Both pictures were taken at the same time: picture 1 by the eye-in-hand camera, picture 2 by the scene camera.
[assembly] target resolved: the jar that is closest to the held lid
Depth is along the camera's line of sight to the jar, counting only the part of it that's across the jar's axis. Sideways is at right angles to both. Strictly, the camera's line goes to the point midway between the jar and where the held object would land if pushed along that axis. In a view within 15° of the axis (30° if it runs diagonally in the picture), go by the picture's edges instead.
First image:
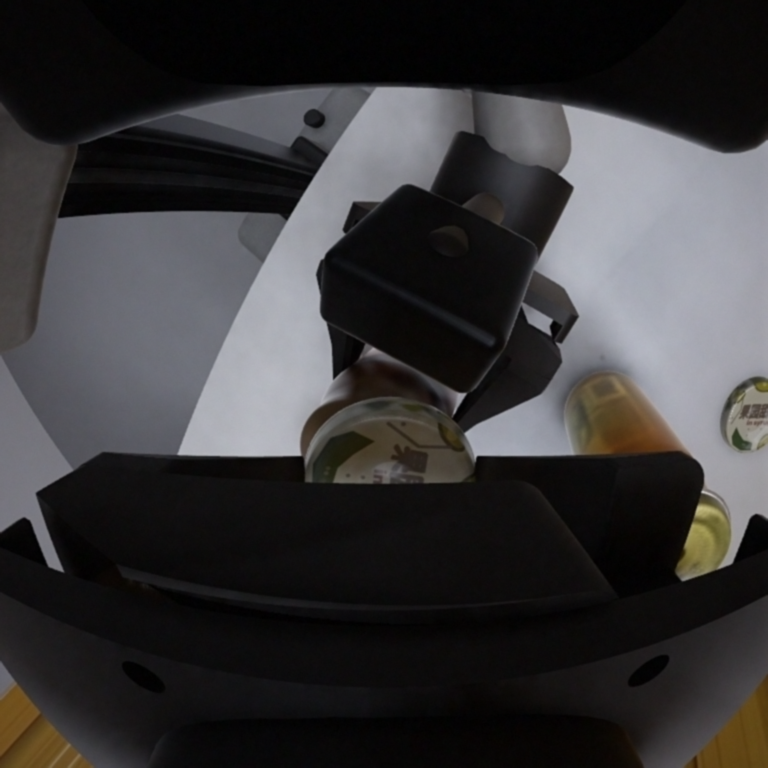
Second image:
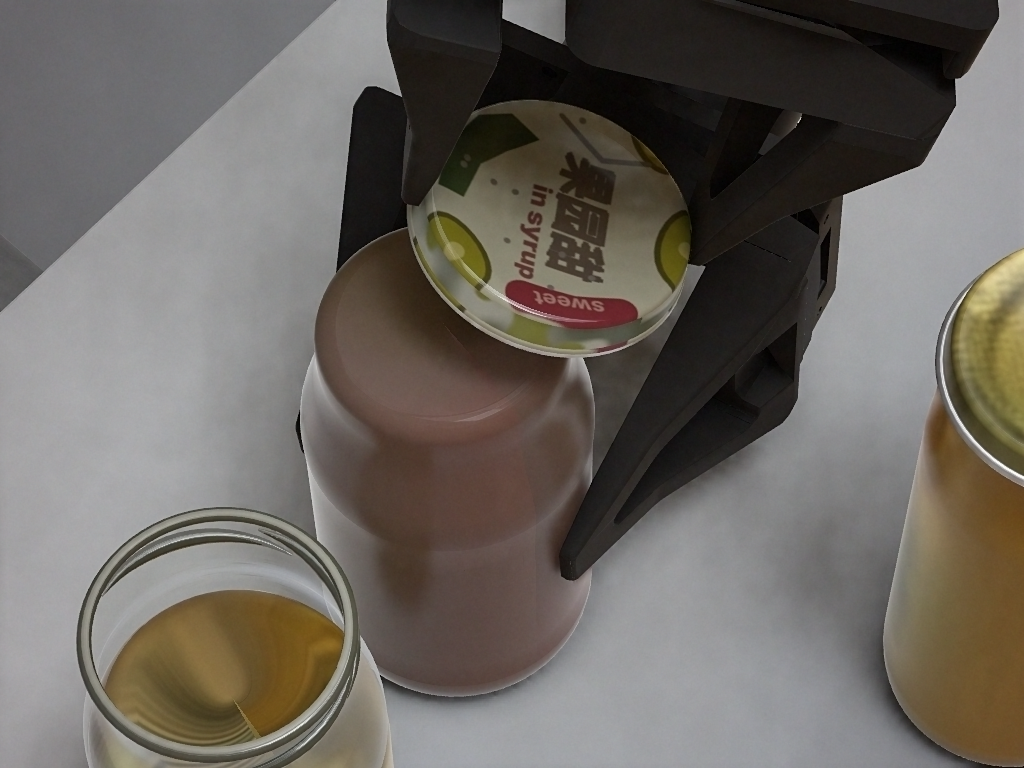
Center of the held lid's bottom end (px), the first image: (390, 477)
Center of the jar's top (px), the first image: (353, 464)
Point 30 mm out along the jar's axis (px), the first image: (323, 508)
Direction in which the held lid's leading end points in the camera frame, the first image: [0.01, -0.29, 0.96]
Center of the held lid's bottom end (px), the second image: (546, 237)
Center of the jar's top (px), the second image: (442, 321)
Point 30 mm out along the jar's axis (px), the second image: (438, 242)
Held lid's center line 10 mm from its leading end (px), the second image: (560, 208)
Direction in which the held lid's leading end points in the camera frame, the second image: [-0.28, 0.53, 0.80]
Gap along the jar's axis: 18.4 mm
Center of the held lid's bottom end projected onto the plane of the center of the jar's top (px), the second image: (546, 286)
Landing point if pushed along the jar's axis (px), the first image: (403, 450)
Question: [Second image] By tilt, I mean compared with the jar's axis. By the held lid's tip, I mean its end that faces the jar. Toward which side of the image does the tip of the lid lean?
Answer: Left
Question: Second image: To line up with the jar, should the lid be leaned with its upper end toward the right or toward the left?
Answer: Its upper end should be leaned toward the left.
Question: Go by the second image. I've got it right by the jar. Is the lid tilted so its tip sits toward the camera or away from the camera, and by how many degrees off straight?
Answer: Tip toward the camera, 3°
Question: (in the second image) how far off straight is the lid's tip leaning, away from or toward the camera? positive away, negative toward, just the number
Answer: -3°
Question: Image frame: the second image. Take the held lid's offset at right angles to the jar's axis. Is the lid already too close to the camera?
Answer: No
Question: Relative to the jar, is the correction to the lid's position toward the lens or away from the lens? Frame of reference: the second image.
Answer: Toward the lens
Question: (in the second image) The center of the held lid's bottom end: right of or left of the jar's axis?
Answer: Right
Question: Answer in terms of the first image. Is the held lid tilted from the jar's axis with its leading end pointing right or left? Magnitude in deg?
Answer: 12° left
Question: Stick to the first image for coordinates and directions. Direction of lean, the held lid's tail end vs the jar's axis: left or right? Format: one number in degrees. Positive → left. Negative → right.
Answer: -12
